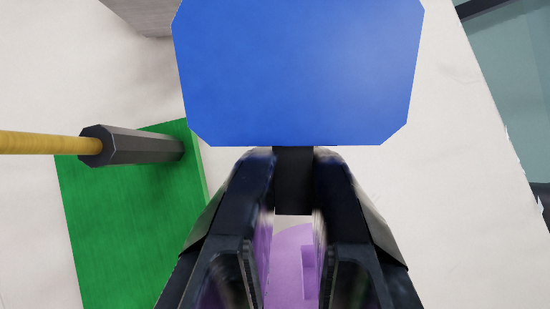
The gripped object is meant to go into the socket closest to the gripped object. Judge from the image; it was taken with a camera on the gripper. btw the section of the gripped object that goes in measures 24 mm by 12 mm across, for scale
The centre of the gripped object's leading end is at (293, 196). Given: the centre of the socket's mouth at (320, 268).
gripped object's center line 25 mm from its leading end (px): (293, 131)
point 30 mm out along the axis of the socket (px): (315, 205)
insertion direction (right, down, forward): [0.13, 0.93, 0.33]
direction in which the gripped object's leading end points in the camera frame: [0.04, 0.94, 0.35]
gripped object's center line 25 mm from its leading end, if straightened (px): (286, 131)

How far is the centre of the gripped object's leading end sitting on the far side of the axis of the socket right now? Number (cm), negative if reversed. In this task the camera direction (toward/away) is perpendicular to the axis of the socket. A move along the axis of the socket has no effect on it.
0.1

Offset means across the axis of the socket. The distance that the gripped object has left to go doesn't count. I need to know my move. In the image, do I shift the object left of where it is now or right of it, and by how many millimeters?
Right of it, 8 mm

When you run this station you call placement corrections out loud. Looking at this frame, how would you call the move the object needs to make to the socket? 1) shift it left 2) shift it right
2

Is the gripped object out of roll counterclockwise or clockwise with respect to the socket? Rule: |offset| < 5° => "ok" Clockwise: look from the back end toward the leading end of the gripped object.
ok

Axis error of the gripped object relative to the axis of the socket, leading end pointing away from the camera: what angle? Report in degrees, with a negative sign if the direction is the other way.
0

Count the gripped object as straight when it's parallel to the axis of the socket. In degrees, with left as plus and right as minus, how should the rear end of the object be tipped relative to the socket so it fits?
+5°

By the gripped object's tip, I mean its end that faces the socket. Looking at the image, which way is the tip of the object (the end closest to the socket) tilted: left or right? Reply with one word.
left
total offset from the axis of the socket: 0.8 cm
